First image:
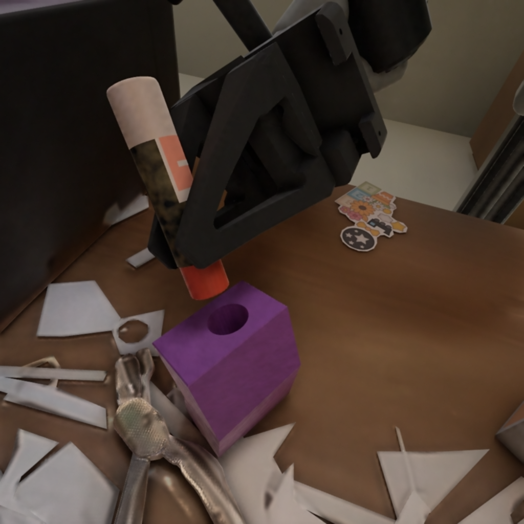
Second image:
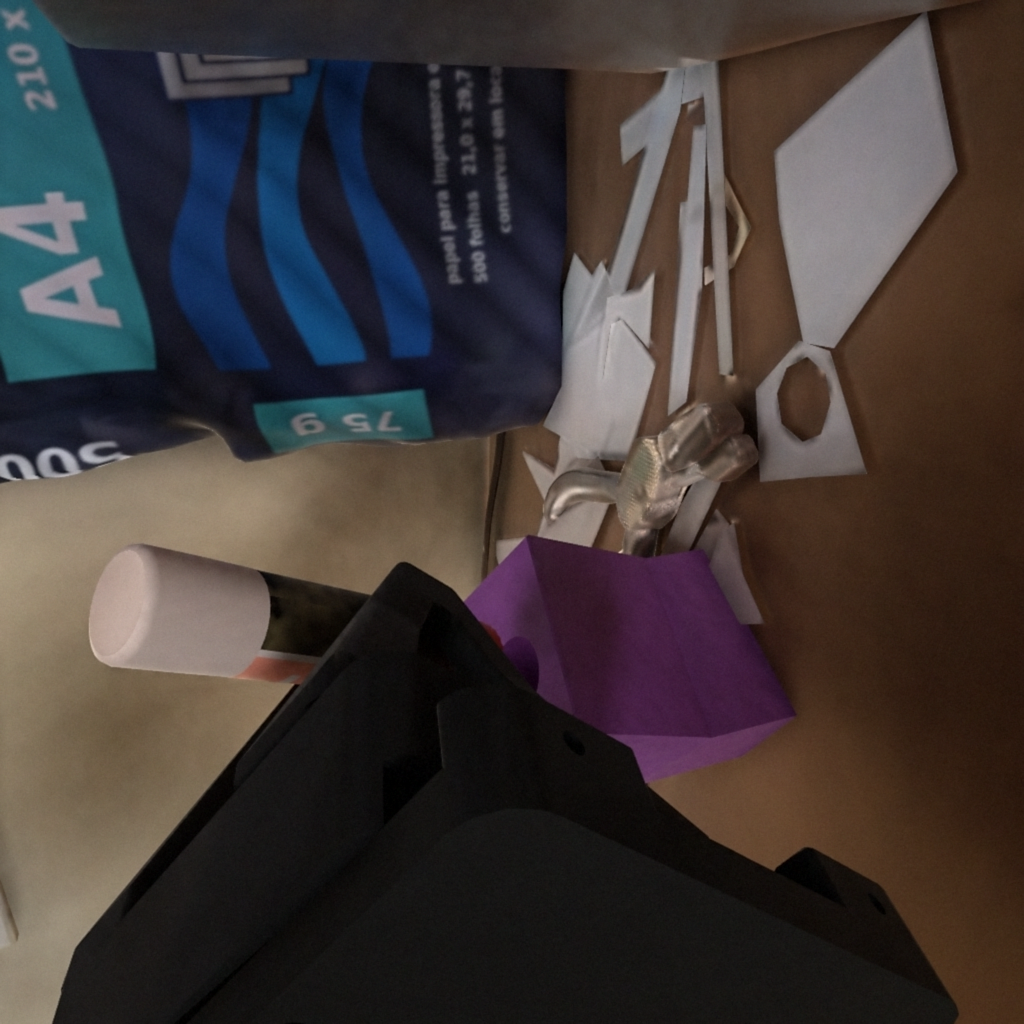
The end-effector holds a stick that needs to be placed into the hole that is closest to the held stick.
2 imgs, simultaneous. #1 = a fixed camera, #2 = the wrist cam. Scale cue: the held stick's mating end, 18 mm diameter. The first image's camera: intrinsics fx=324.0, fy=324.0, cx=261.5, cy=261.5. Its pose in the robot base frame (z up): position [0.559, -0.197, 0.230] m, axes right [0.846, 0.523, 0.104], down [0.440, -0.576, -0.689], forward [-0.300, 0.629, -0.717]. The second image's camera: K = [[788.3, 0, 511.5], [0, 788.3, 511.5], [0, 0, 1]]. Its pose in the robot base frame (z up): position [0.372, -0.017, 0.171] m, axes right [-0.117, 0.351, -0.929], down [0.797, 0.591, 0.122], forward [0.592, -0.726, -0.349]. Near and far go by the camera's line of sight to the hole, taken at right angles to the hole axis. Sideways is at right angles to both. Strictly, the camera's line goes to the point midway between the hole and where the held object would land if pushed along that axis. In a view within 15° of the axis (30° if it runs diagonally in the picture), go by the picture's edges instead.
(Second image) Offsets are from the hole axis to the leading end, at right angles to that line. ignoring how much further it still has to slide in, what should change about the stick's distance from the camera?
make it farther
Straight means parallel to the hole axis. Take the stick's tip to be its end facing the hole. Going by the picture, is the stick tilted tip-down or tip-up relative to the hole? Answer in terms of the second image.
tip-down
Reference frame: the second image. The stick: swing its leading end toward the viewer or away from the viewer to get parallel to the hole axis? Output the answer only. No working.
Toward
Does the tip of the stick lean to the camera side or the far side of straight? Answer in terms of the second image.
It leans to the far side, by 18°.
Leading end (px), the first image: (210, 291)
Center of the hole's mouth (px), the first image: (227, 318)
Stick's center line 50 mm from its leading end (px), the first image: (166, 175)
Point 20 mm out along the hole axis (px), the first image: (214, 283)
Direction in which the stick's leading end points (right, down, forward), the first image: [0.30, 0.91, 0.28]
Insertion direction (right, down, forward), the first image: [0.21, 0.80, 0.56]
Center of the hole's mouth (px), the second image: (515, 676)
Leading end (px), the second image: (476, 659)
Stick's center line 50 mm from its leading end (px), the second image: (295, 630)
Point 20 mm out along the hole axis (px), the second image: (442, 670)
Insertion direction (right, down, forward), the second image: [0.82, 0.18, 0.54]
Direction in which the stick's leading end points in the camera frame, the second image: [0.61, 0.24, 0.76]
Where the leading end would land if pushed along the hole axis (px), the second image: (526, 663)
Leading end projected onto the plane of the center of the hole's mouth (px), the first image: (220, 314)
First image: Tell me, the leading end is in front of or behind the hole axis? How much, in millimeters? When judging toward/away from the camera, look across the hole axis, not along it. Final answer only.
Behind, 4.6 mm
